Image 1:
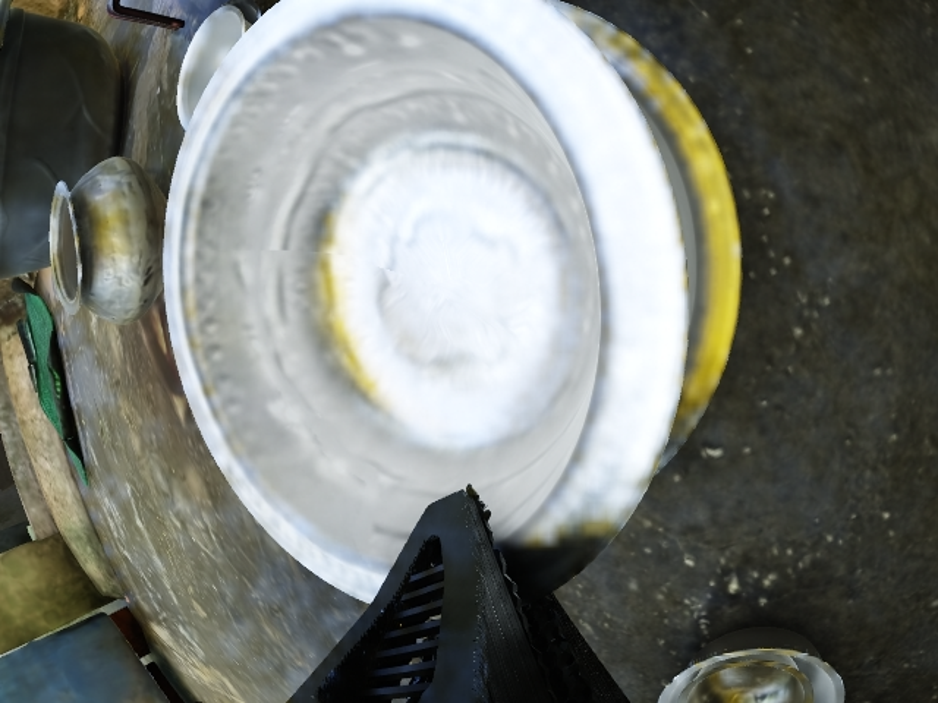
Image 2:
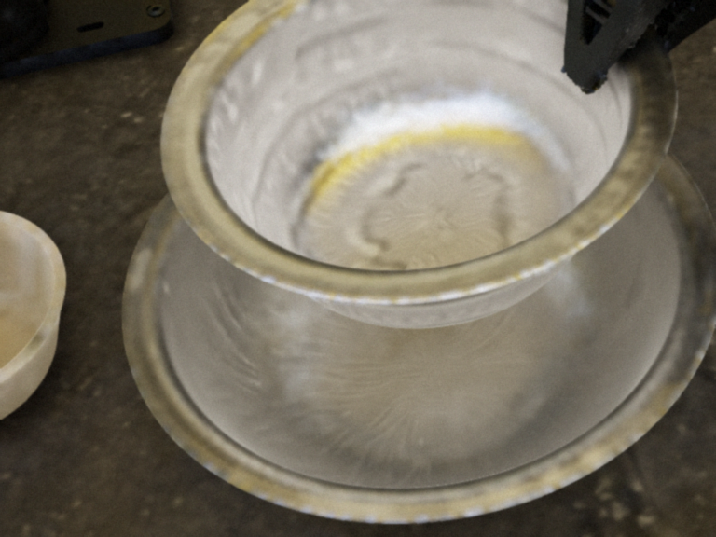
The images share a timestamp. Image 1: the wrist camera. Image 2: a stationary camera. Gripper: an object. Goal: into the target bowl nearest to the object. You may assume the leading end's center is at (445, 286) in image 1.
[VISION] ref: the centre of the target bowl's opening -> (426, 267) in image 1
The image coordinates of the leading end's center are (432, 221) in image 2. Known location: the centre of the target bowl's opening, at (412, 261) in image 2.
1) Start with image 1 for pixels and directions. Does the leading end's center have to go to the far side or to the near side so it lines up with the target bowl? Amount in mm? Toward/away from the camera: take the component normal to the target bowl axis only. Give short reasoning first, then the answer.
Image 1: leading end at (445, 286), target bowl at (426, 267)
Image 2: leading end at (432, 221), target bowl at (412, 261)
Let g be the gap along the axis, d the offset away from image 1's camera, and s the offset downward in image 1
s ≈ 7.6 mm
In image 1 it looks -6.2 mm out along the axis: 0.57 g + 0.82 d - 0.03 s = -6.2
In image 2 it looks 13.7 mm out along the axis: 0.67 g - 0.73 d - 0.15 s = 13.7
Solving: g = 8.1 mm, d = -12.9 mm
Final answer: Far side, 12.9 mm

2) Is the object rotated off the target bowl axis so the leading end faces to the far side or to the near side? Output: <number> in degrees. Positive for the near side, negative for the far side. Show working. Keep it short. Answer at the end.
If it were straight, the object would be seen about 33° from end-on
It's seen about 34° from end-on
Its back end leans 34 - 33 = 1° to the far side, so its leading end points to the near side
Final answer: 1

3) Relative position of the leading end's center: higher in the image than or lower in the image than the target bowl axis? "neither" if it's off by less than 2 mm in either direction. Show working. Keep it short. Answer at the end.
Leading end at (445, 286), target bowl at (426, 267)
Gap along the axis ≈ 8.2 mm
Pushed straight in, it lands at (457, 285)
Its miss has a component of 20.2 px toward the bottom of the picture
Scale that way ≈ 2.67 px/mm
Offset = 20.2 / 2.67 = 7.6 mm
Final answer: Lower

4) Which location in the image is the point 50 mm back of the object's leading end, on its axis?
(341, 300)

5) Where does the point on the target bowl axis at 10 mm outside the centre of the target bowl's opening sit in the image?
(411, 268)

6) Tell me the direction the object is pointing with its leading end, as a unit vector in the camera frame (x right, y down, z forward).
[0.51, -0.18, 0.84]

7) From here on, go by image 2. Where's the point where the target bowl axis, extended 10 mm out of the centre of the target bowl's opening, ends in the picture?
(409, 243)

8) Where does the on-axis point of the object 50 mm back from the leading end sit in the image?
(417, 126)

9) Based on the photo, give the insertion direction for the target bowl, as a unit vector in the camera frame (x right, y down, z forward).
[0.14, 0.66, 0.74]

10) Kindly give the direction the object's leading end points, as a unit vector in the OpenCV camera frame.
[0.15, 0.64, 0.76]

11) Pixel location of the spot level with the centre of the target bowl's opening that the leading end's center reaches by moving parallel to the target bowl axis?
(434, 235)

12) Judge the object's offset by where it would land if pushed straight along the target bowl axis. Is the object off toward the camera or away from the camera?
away from the camera

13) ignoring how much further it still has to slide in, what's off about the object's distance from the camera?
it's too far
